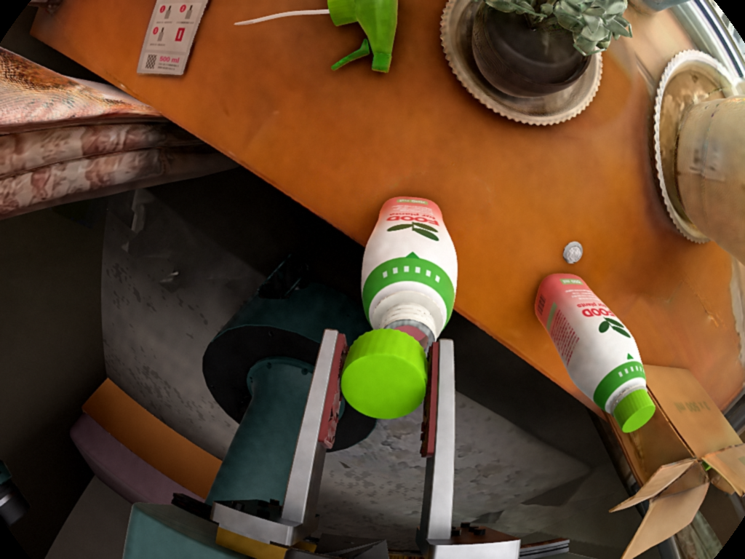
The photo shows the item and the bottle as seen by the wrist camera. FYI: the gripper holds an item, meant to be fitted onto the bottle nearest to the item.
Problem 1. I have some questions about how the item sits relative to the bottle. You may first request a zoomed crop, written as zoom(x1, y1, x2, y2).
zoom(350, 290, 510, 450)
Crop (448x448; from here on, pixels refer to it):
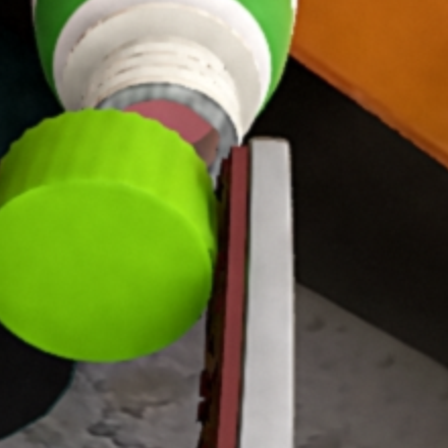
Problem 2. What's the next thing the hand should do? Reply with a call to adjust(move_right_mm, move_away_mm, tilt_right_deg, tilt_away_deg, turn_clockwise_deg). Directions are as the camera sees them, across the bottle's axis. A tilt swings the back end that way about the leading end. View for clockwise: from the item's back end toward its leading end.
adjust(7.4, 2.4, 1, 8, 0)
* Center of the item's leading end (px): (103, 206)
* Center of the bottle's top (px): (158, 148)
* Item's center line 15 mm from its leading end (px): (93, 273)
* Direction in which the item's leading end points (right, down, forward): [0.13, -0.32, 0.94]
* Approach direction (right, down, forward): [0.12, -0.44, 0.89]
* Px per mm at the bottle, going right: 6.4
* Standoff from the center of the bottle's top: 17.2 mm
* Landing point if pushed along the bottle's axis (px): (112, 133)
